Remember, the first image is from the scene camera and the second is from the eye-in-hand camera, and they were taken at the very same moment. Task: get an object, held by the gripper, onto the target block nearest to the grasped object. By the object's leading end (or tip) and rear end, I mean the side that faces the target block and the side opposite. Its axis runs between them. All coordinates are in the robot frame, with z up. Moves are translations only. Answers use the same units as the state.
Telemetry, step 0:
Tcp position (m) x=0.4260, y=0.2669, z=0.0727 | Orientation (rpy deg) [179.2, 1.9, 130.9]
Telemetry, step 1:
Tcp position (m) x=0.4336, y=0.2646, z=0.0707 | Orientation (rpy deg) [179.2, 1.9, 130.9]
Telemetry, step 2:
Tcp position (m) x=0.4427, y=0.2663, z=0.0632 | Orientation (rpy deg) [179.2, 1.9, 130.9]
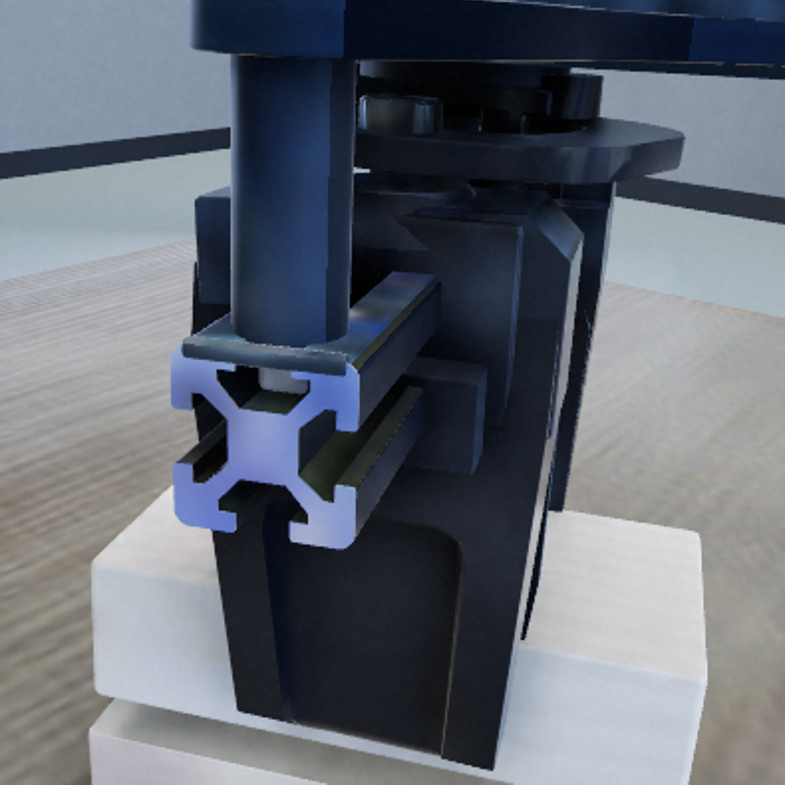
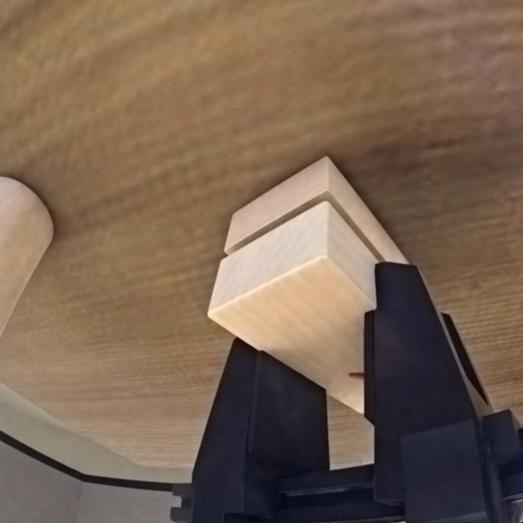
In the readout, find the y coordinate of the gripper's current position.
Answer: 0.2663
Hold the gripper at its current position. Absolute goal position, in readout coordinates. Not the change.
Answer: x=0.4427, y=0.2663, z=0.0632
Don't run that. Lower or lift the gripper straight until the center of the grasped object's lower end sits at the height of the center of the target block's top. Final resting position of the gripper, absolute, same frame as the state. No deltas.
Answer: x=0.4427, y=0.2663, z=0.0582
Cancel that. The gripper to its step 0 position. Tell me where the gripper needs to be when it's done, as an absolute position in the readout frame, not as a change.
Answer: x=0.4260, y=0.2669, z=0.0727
